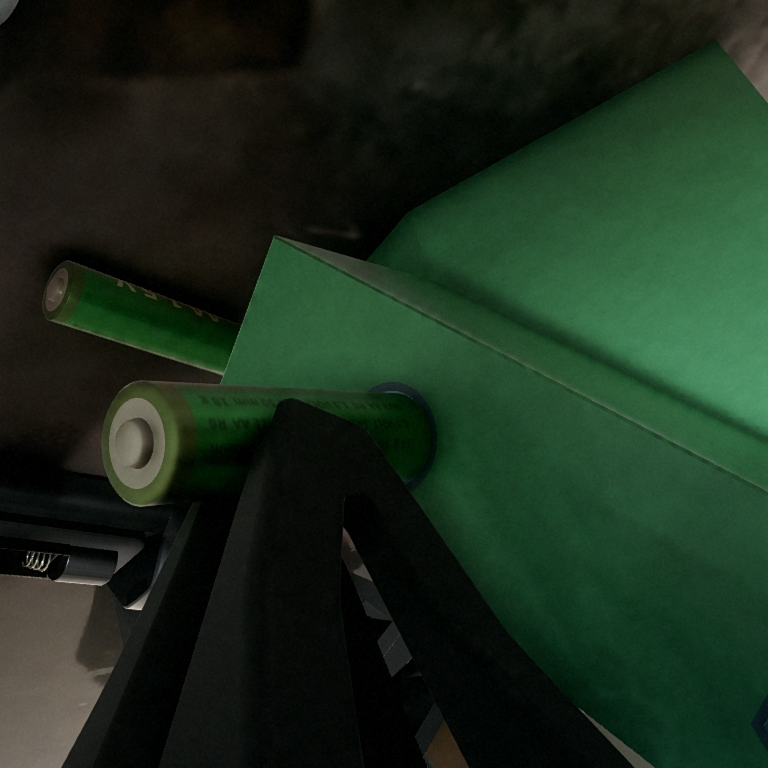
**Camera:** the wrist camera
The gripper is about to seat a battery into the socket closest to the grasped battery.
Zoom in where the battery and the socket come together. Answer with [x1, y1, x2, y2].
[150, 260, 560, 670]
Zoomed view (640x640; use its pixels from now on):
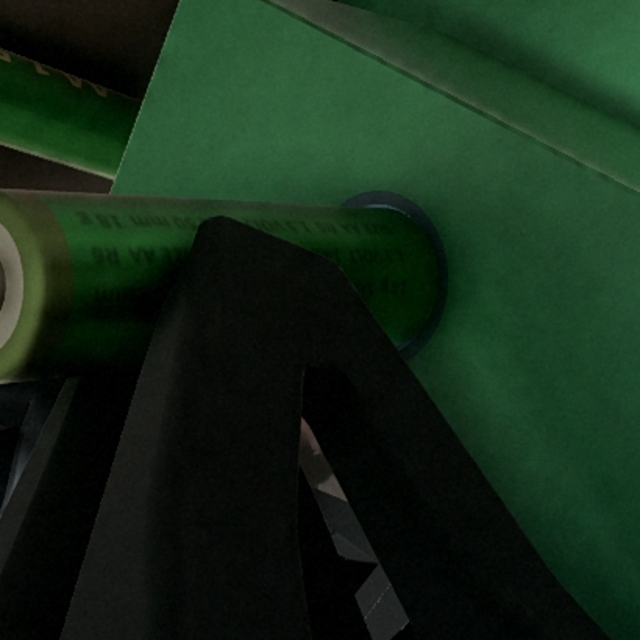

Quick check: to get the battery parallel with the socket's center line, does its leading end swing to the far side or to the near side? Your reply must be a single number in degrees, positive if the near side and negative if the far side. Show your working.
Leading end at (384, 277)
30 mm back along its center line: (168, 282)
If it were straight, that would be at (163, 270)
The difference has a component of 5.1 px to the near side
At about 8.26 px/mm, that's 5.1 / 8.26 = 0.6 mm
Its back end leans asin(0.6 / 30) = 1° that way, so its leading end points to the far side
Answer: 1

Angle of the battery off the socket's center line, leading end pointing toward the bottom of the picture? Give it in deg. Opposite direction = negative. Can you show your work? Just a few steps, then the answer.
Leading end at (384, 277)
30 mm back along its center line: (168, 282)
If it were straight, that would be at (163, 270)
The difference has a component of 11.8 px toward the bottom of the picture
At about 12.05 px/mm, that's 11.8 / 12.05 = 1.0 mm
Its back end leans asin(1.0 / 30) = 2° that way, so its leading end points toward the top of the picture
Answer: -2

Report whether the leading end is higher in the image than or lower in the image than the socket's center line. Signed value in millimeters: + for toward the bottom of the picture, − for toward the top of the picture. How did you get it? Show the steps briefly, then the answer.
Leading end at (384, 277), socket at (374, 279)
Gap along the axis ≈ 0.4 mm
Pushed straight in, it lands at (386, 278)
Its miss has a component of 2.3 px toward the top of the picture
Scale that way ≈ 9.86 px/mm
Offset = 2.3 / 9.86 = 0.2 mm
Answer: -0.2

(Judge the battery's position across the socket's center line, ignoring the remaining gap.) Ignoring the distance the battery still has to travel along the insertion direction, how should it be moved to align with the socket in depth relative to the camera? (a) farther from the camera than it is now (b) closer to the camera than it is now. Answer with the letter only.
a
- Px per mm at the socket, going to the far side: 7.7
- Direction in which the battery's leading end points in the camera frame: [0.61, 0.04, 0.79]
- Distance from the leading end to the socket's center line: 1.6 mm
